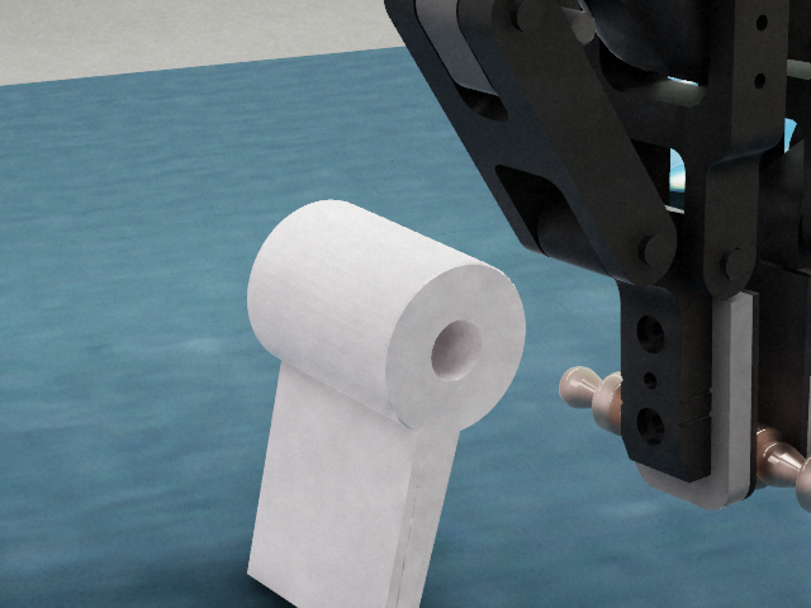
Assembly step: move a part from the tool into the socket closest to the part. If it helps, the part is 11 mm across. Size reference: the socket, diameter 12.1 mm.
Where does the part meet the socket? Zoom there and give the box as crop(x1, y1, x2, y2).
crop(380, 240, 640, 500)
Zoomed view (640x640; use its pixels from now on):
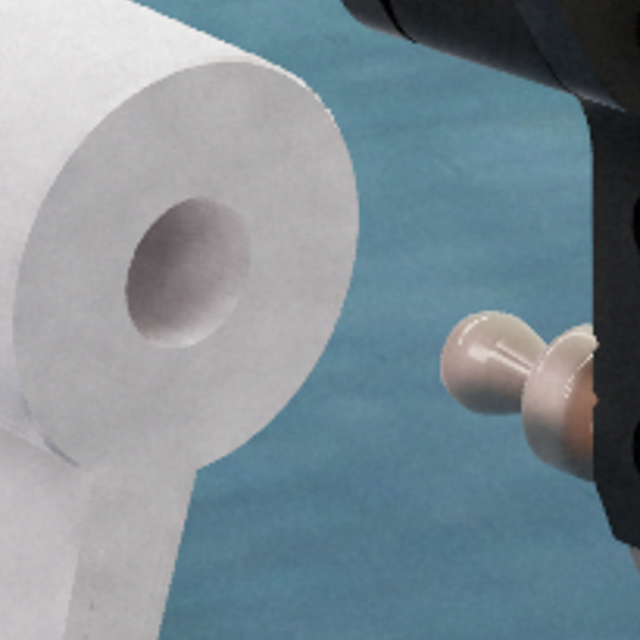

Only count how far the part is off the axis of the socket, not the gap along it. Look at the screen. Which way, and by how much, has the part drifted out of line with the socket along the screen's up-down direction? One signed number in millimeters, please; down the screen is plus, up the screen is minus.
-4 mm

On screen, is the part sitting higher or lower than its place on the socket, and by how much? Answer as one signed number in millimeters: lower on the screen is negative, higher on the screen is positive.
+4 mm

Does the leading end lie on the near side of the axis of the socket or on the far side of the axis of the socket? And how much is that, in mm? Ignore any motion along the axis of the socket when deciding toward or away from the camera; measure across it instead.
8 mm to the far side

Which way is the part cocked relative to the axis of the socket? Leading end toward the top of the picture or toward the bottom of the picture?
Down

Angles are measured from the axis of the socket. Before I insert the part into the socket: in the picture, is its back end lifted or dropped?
Lifted
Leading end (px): (465, 353)
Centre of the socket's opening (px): (189, 272)
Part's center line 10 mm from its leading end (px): (559, 389)
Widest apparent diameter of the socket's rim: 159 px
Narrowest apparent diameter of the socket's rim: 114 px
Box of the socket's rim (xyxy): [126, 196, 251, 348]
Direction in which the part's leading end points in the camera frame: [-0.63, -0.24, 0.73]
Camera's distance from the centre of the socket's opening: 45.4 cm
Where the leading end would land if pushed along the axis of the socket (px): (274, 261)
